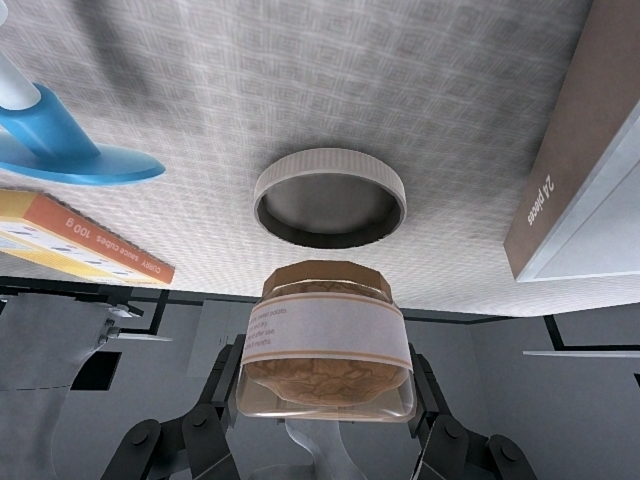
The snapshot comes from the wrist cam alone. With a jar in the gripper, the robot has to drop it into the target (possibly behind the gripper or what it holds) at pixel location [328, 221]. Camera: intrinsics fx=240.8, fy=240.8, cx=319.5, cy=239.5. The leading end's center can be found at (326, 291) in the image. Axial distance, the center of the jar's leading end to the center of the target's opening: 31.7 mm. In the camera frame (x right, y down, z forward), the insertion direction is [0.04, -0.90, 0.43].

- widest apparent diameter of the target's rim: 143 px
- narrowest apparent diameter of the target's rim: 74 px
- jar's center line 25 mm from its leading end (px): (325, 333)
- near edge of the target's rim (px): (329, 173)
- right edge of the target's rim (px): (398, 222)
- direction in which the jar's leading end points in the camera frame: [0.03, -0.81, 0.59]
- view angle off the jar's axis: 66 degrees
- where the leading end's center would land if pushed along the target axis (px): (327, 244)

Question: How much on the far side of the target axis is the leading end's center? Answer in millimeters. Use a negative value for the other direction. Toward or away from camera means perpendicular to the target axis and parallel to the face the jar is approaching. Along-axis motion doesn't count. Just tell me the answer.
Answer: 31.3

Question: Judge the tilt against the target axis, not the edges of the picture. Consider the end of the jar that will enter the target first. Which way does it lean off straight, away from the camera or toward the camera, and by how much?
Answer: Away from the camera, 10°

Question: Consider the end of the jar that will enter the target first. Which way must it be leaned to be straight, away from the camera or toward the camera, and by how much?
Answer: Toward the camera, 10°

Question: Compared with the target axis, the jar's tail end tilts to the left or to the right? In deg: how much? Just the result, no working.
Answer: 0 degrees
